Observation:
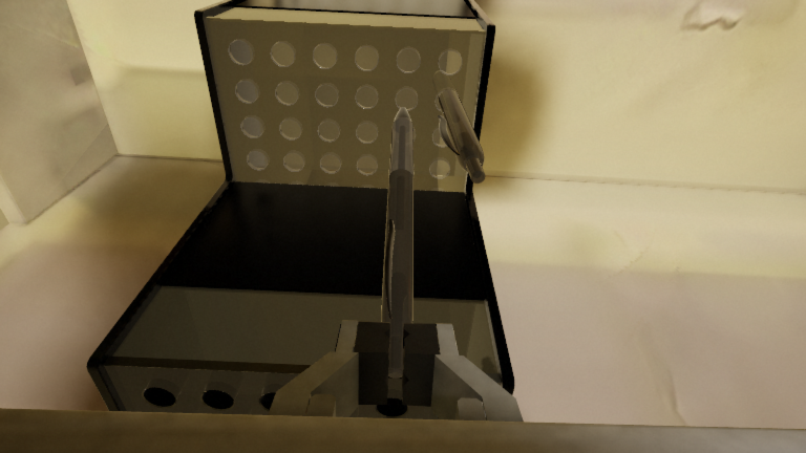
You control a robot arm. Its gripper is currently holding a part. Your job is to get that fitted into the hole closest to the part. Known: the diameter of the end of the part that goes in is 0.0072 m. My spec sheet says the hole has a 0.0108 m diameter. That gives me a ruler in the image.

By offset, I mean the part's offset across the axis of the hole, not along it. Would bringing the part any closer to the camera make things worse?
No
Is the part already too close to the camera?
No
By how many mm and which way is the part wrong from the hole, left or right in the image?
1.4 mm left
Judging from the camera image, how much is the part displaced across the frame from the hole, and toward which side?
1.4 mm toward the left
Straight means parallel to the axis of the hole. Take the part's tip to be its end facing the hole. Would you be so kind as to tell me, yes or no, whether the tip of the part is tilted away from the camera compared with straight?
No
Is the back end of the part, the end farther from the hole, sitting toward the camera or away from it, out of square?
Away from it
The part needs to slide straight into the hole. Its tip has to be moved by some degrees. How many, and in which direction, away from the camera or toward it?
11.7 degrees, away from the camera.
